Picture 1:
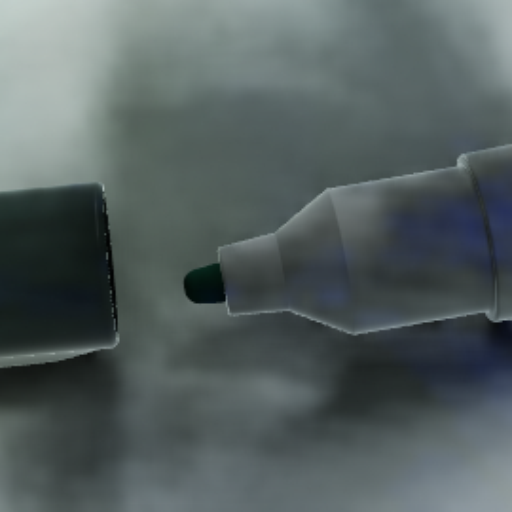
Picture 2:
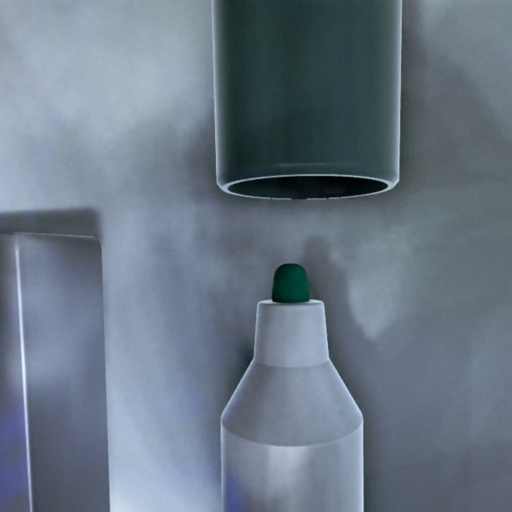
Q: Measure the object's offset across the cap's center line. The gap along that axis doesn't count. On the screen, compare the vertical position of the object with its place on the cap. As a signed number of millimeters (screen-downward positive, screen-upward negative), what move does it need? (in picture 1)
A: -3.3 mm

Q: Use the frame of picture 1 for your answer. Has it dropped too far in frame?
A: Yes

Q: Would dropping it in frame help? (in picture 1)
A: No

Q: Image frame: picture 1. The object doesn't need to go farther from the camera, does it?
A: Yes, it does.

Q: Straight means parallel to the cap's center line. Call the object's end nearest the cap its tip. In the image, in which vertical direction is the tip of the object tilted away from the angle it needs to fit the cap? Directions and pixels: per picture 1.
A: Down
